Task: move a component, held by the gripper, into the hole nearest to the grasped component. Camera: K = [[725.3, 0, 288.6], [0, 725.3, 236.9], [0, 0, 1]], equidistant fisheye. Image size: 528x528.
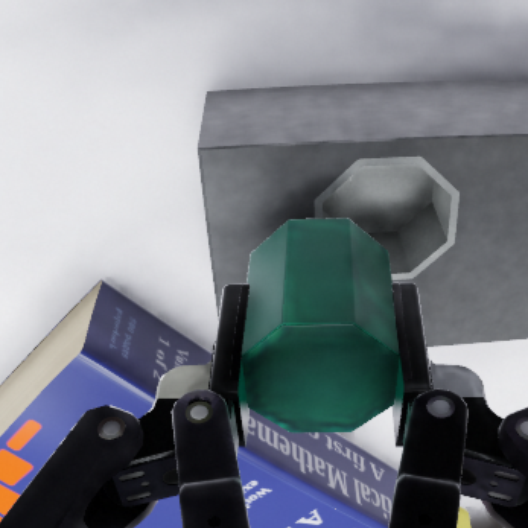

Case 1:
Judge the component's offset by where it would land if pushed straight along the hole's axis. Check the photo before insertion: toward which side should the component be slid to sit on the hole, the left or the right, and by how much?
The right, 21.9 mm
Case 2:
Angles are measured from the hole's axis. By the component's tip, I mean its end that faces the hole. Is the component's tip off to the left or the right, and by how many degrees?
The right, 3.7°
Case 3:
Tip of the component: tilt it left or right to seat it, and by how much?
Left by 3.7°
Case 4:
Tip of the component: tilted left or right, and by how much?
Right by 3.7°
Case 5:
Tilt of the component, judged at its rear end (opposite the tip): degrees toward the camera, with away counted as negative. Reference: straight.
-1.8°
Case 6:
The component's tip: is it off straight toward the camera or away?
Toward, by 1.8°.
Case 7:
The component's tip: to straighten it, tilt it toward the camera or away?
Away, by 1.8°.
